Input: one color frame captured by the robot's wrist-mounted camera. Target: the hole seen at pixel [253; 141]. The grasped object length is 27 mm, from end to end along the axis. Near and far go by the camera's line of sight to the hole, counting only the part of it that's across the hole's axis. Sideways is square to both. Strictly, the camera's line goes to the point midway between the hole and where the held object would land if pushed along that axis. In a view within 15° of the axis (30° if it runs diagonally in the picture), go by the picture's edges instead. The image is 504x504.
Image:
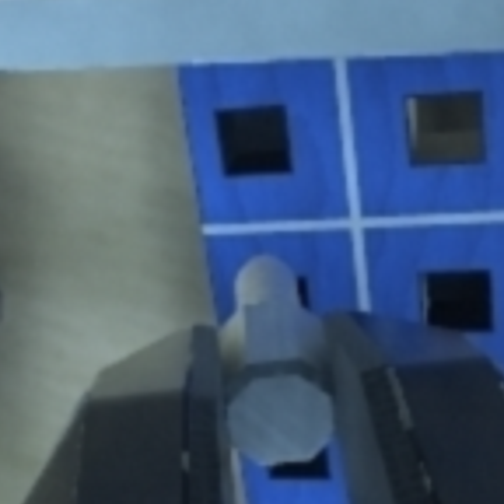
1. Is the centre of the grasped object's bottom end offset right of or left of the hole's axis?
right
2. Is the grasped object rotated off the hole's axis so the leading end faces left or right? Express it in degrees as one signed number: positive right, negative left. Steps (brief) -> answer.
Leading end at (264,270)
20 mm back along its center line: (275,374)
If it were straight, that would be at (227,365)
The difference has a component of 47.3 px right
At about 10.78 px/mm, that's 47.3 / 10.78 = 4.4 mm
Its rear end leans asin(4.4 / 20) = 13° that way, so its leading end points left
=> -13
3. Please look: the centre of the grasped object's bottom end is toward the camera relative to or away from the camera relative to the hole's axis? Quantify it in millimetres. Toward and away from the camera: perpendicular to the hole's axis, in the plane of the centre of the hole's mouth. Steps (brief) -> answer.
Leading end at (264,270), hole at (253,141)
Gap along the axis ≈ 14.6 mm
Pushed straight in, it lands at (285,216)
Its miss has a component of 55.8 px away from the camera
Scale that way ≈ 7.72 px/mm
Offset = 55.8 / 7.72 = 7.2 mm
=> 7.2 mm away
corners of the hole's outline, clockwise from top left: (216,112), (282,107), (290,171), (225,175)
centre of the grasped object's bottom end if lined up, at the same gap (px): (229,188)
